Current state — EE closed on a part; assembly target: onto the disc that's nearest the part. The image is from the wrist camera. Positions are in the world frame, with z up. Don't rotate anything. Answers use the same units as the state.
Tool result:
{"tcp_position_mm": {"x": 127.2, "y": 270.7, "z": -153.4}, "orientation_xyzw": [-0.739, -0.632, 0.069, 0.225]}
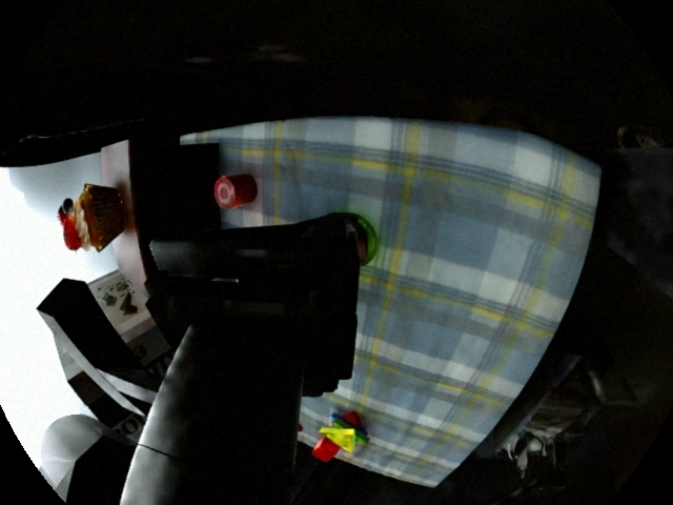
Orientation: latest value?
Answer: [-0.739, -0.632, 0.069, 0.225]
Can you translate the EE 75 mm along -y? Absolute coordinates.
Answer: {"x": 127.2, "y": 195.7, "z": -153.4}
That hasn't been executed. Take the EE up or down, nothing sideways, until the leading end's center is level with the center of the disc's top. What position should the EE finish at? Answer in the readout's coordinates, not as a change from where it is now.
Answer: {"x": 127.2, "y": 270.7, "z": -157.9}
